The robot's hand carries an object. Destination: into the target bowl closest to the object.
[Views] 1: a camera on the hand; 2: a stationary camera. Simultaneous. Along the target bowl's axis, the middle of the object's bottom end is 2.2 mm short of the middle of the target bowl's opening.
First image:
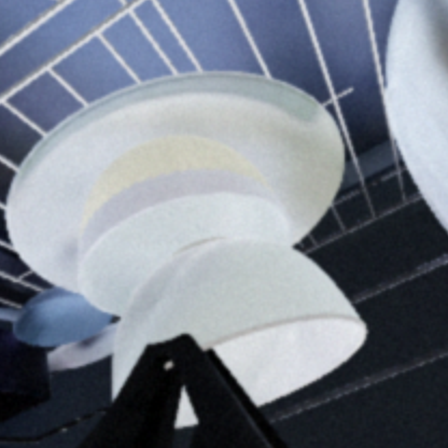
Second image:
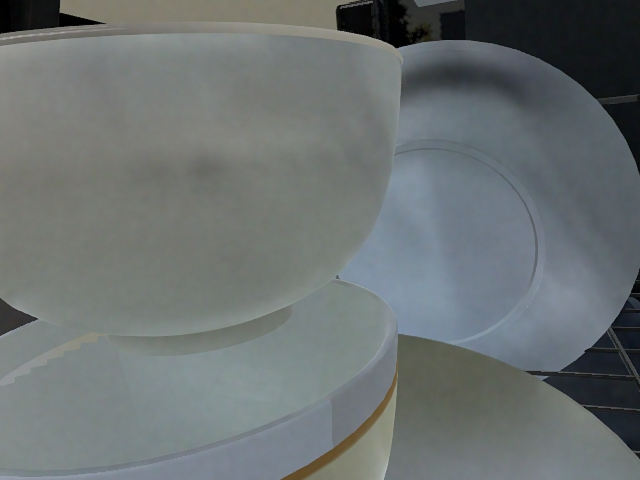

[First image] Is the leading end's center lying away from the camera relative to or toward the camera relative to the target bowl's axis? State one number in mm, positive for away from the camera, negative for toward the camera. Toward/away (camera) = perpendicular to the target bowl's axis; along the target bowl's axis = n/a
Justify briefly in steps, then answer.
The first image: leading end at (205, 265), target bowl at (191, 264)
The second image: leading end at (203, 318), target bowl at (180, 335)
Let g be the gap along the axis, d the offset away from the first image's camera, and s the offset to the right in the first image
s ≈ 7.3 mm
In the first image it looks 2.3 mm out along the axis: 0.87 g + 0.5 d - 0.01 s = 2.3
In the second image it looks 3.1 mm out along the axis: 0.94 g - 0.3 d + 0.18 s = 3.1
Solving: g = 2.2 mm, d = 0.9 mm
Final answer: +0.9
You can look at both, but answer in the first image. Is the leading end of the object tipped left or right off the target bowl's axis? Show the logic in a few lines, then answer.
Leading end at (205, 265)
50 mm back along its center line: (236, 355)
If it were straight, that would be at (232, 356)
The difference has a component of 3.6 px right
At about 2.19 px/mm, that's 3.6 / 2.19 = 1.6 mm
Its back end leans asin(1.6 / 50) = 2° that way, so its leading end points left
Final answer: Left
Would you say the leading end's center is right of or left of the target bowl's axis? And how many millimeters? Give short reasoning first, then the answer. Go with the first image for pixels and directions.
Leading end at (205, 265), target bowl at (191, 264)
Gap along the axis ≈ 2.2 mm
Pushed straight in, it lands at (204, 261)
Its miss has a component of 13.8 px right
Scale that way ≈ 1.91 px/mm
Offset = 13.8 / 1.91 = 7.2 mm
Final answer: Right, 7.2 mm
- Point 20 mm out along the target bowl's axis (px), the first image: (200, 298)
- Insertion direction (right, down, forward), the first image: [-0.26, -0.78, 0.57]
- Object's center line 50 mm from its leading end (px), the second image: (178, 132)
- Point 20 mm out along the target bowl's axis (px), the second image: (168, 262)
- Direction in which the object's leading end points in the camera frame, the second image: [0.09, 0.98, 0.18]
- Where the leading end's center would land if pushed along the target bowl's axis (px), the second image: (205, 326)
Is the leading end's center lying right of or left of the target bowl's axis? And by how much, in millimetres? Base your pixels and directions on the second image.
Right, 6.6 mm
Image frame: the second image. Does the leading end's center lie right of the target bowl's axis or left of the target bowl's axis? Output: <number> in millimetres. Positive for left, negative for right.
-6.6
